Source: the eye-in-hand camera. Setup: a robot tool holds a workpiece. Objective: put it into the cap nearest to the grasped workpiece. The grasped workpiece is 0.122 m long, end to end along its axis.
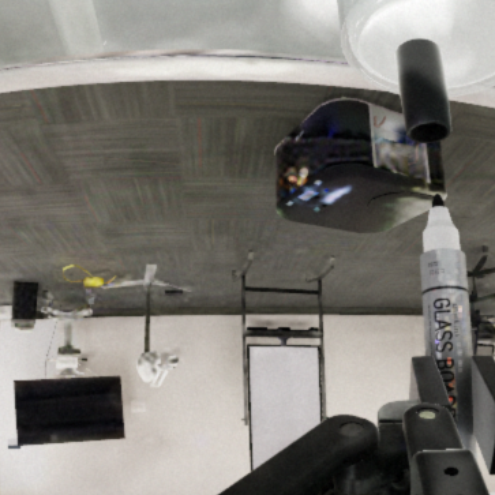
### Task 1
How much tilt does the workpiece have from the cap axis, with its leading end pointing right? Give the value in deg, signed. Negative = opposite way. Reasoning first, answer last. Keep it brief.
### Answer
Leading end at x=437, y=194
50 mm back along its center line: x=447, y=330
If it were straight, that would be at x=449, y=331
The difference has a component of 1.9 px left
At about 2.99 px/mm, that's 1.9 / 2.99 = 0.6 mm
Its tail end leans asin(0.6 / 50) = 1° that way, so its leading end points right
Final answer: +1

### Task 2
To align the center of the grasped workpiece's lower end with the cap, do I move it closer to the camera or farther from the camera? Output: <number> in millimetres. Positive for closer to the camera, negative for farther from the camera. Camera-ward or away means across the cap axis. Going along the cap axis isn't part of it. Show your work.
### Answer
Leading end at x=437, y=194, cap at x=429, y=132
Gap along the axis ≈ 20.1 mm
Pushed straight in, it lands at x=431, y=145
Its miss has a component of 13.2 px farther from the camera
Scale that way ≈ 1.34 px/mm
Offset = 13.2 / 1.34 = 9.9 mm
Final answer: +9.9

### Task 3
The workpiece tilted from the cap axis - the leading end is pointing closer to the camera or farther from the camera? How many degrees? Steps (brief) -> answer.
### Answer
If it were straight, the workpiece would be seen about 66° from end-on
It's seen about 63° from end-on
Its tail end leans 66 - 63 = 3° closer to the camera, so its leading end points farther from the camera
Final answer: Farther, 3°

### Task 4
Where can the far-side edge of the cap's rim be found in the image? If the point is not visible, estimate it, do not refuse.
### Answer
x=430, y=141

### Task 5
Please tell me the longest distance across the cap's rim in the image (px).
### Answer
38 px

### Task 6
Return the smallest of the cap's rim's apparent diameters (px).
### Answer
19 px

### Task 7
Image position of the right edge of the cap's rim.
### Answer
x=448, y=131
